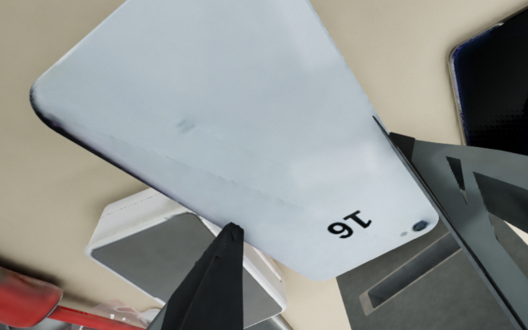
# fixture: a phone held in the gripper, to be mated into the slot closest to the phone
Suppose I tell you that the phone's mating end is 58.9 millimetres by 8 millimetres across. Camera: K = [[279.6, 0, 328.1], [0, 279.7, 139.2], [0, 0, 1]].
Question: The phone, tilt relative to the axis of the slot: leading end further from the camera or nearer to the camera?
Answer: further
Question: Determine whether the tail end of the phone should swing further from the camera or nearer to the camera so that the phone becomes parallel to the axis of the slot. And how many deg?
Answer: 4.9° further
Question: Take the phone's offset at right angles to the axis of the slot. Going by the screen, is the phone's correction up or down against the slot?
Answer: The correction is up on the screen.
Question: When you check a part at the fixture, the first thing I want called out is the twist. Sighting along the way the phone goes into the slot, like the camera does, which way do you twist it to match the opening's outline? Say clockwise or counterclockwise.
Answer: counterclockwise
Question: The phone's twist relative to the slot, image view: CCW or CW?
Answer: CW
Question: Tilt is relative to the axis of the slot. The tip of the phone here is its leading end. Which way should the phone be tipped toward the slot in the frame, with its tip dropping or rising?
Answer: rising
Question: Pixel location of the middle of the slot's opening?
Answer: (416, 267)
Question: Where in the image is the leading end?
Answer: (375, 248)
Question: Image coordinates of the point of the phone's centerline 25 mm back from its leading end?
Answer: (346, 222)
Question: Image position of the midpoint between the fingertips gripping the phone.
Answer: (301, 173)
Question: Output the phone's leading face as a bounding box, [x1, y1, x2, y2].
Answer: [322, 213, 435, 282]
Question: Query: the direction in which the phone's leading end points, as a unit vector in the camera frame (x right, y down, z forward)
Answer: [0.51, 0.62, 0.59]
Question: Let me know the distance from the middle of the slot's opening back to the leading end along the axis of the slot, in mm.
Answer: 36.1
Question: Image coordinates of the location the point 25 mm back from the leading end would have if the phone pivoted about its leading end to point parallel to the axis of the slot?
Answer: (338, 227)
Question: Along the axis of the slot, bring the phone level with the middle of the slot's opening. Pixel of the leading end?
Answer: (414, 271)
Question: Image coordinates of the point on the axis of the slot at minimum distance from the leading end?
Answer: (377, 244)
